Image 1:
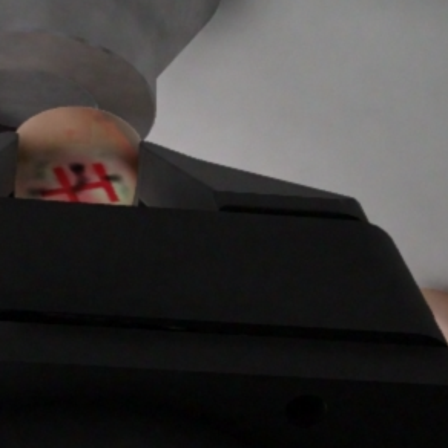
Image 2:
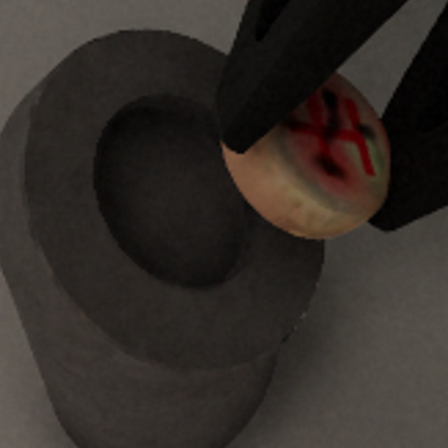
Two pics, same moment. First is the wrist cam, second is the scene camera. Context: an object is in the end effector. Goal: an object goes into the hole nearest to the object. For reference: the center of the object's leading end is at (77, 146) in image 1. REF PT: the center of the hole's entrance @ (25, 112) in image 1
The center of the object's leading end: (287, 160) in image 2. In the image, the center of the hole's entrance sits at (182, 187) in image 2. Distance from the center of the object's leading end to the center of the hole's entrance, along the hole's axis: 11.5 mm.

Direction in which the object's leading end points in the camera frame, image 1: [0.01, -0.77, 0.63]
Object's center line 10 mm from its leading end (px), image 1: (75, 186)
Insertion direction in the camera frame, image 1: [0.02, -0.85, 0.53]
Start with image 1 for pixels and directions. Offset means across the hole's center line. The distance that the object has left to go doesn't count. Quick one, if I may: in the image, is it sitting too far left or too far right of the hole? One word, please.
right
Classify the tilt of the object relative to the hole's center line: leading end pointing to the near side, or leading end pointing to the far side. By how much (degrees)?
Far side, 7 degrees
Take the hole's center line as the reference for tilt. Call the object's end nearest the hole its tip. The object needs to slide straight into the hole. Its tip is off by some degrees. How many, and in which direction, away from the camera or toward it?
7 degrees, away from the camera.
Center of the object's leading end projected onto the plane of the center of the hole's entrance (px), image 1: (79, 99)
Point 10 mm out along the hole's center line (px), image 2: (214, 166)
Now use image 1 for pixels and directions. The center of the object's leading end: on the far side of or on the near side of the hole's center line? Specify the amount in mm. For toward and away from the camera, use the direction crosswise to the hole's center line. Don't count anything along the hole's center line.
Near side, 6.2 mm
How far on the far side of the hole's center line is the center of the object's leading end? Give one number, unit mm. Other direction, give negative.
-6.2
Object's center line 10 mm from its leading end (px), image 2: (326, 131)
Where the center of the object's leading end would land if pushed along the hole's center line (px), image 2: (247, 183)
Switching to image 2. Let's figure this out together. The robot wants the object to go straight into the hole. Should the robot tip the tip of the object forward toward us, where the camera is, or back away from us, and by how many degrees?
Back away from us, 6 degrees.
